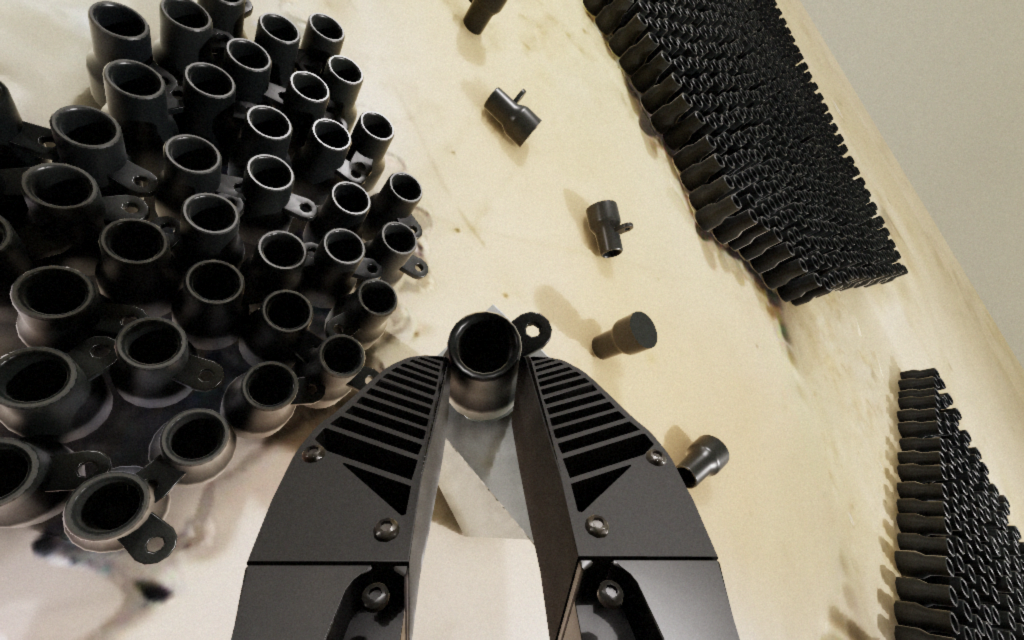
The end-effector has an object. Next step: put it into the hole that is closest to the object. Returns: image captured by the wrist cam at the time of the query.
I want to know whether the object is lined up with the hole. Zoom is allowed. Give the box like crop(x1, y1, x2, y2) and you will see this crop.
crop(350, 280, 550, 480)
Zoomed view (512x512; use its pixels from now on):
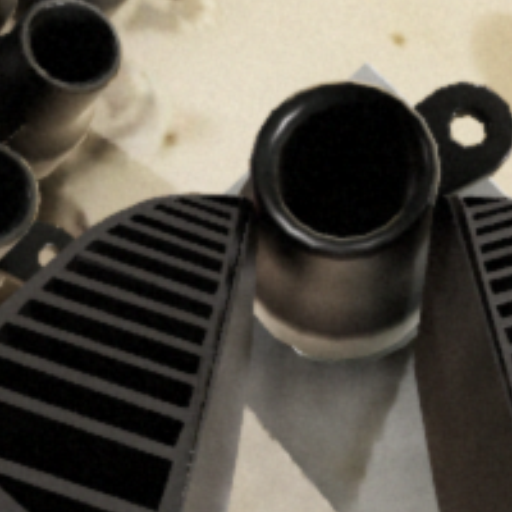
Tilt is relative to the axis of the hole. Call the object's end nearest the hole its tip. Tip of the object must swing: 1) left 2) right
2
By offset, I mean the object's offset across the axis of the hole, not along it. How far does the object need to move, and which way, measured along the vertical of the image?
0.6 mm toward the top
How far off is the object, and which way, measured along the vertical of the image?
0.6 mm toward the bottom
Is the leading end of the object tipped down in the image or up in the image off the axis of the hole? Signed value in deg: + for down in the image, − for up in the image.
-3
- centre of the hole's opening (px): (349, 260)
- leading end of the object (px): (340, 257)
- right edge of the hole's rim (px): (452, 255)
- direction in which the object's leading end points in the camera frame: [-0.07, 0.34, 0.94]
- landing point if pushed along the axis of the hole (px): (347, 265)
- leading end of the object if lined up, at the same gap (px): (342, 252)
